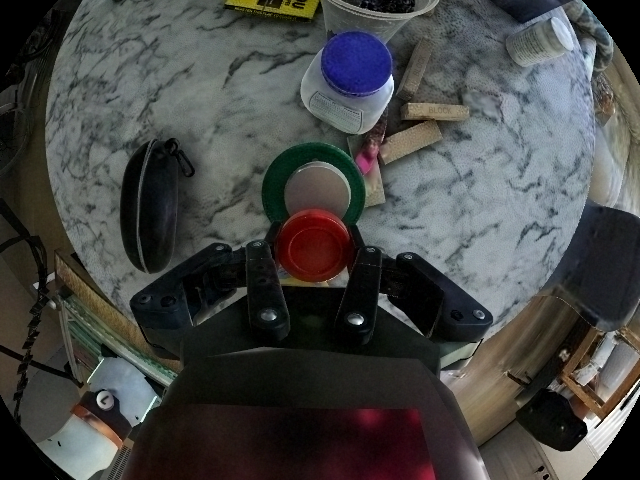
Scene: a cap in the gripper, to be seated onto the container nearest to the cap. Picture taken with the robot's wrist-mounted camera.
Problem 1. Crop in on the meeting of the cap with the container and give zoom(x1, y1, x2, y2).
zoom(190, 100, 450, 360)
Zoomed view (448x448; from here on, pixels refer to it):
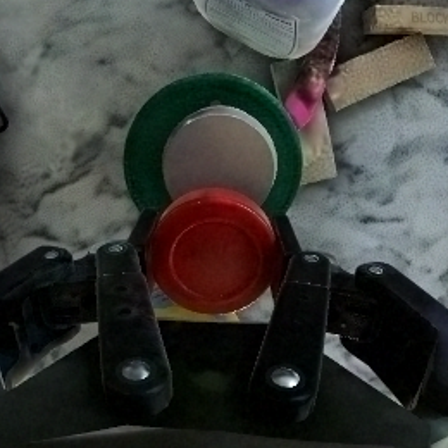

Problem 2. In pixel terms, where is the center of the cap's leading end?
(214,245)

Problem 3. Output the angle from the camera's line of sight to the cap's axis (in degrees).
23°

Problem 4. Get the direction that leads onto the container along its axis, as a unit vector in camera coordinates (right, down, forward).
[0.00, -0.31, 0.95]

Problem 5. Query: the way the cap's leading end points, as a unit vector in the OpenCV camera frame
[0.00, -0.39, 0.92]

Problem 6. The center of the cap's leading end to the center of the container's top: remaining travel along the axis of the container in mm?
Hard to tell from nearly end-on: about 0 to 5 mm. A side view would help.

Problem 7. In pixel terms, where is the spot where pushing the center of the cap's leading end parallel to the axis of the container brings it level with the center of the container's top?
(214,243)

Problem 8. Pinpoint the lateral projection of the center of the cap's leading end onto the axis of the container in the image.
(218,171)

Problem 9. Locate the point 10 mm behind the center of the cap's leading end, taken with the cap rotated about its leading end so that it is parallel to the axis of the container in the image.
(213,254)

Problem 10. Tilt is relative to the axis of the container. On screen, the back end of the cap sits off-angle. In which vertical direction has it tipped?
Down

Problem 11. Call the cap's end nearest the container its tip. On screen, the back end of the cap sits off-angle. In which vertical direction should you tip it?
Up

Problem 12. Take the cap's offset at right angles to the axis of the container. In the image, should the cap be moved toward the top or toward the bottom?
Top

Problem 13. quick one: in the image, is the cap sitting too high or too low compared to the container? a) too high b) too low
b

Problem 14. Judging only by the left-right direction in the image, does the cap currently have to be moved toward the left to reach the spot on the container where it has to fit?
No

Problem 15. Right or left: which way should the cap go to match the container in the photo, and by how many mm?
Right, 1.8 mm
